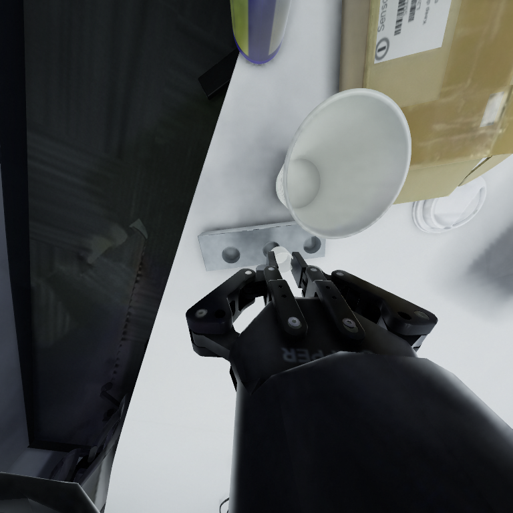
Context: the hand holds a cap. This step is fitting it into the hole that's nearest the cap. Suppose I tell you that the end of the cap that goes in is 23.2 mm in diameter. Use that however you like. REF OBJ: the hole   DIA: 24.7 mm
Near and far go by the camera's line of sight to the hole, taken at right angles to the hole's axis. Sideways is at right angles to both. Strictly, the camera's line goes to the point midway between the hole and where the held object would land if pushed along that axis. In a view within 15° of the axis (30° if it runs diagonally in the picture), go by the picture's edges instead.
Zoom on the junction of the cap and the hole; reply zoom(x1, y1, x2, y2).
zoom(240, 210, 340, 310)
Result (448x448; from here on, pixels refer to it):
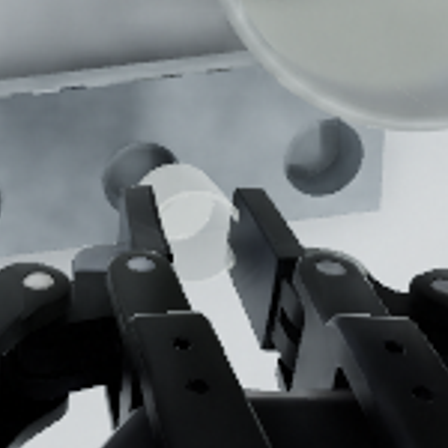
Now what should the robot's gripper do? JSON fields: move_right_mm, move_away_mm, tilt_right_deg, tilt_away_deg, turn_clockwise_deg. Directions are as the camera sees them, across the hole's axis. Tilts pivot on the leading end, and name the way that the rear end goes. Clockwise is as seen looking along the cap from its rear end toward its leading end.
{"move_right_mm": -5.5, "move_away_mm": 0.2, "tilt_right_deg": 0, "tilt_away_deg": 4, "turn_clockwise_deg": 0}
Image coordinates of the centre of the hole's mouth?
(142, 180)
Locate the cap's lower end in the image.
(174, 202)
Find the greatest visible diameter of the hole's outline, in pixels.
81 px
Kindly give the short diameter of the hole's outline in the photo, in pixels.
75 px
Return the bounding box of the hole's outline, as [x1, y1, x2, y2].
[102, 142, 182, 218]
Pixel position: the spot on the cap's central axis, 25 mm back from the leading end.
(191, 233)
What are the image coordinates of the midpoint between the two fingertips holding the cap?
(188, 221)
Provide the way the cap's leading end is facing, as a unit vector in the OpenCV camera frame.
[-0.02, -0.30, 0.95]
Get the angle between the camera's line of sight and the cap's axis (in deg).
19.4 deg
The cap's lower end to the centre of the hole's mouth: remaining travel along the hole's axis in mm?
Unclear from this far: roughly 12 to 35 mm. A closer look would help.
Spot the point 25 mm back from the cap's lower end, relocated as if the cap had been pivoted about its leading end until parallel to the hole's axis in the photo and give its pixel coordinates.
(194, 239)
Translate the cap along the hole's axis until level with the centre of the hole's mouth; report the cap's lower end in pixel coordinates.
(158, 172)
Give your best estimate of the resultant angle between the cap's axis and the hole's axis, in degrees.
4.1 deg
